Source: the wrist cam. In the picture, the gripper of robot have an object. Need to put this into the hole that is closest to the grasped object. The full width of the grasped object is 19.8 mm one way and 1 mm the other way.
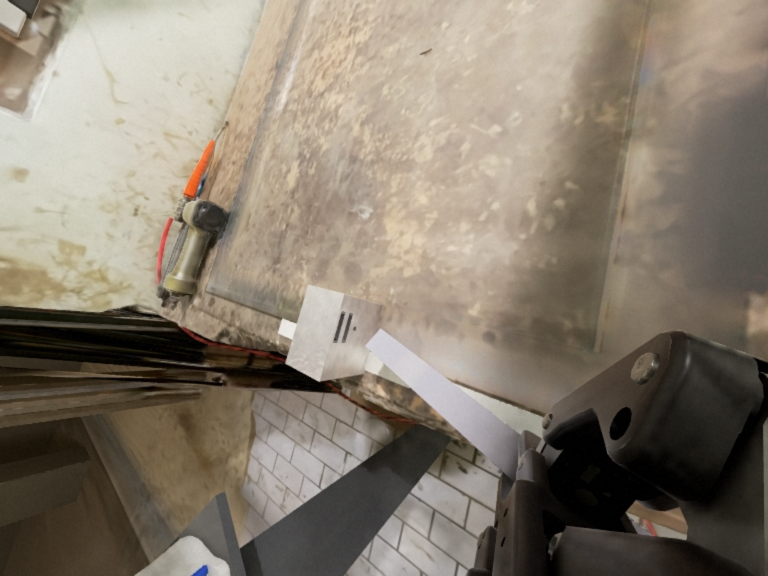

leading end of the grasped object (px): [373, 337]
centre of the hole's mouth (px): [347, 327]
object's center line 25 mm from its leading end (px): [391, 352]
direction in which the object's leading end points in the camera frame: [-0.61, -0.34, 0.72]
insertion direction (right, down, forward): [-0.84, -0.18, 0.52]
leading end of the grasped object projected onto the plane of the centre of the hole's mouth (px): [347, 328]
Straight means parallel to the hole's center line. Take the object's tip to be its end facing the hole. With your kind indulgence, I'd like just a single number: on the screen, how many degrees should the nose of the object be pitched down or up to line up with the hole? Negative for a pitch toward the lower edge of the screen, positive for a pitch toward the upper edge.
-15°
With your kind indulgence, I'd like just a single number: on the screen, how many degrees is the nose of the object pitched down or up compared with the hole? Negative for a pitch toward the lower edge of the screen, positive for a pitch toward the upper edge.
+15°
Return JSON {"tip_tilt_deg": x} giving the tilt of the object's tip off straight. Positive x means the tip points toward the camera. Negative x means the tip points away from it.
{"tip_tilt_deg": -13}
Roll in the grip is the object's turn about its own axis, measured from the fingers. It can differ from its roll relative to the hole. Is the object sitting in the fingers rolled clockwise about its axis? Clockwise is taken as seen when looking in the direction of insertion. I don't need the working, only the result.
yes
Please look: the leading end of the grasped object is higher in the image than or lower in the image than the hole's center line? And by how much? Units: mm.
lower, 0.4 mm
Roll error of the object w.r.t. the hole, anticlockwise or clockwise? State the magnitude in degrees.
clockwise, 25°
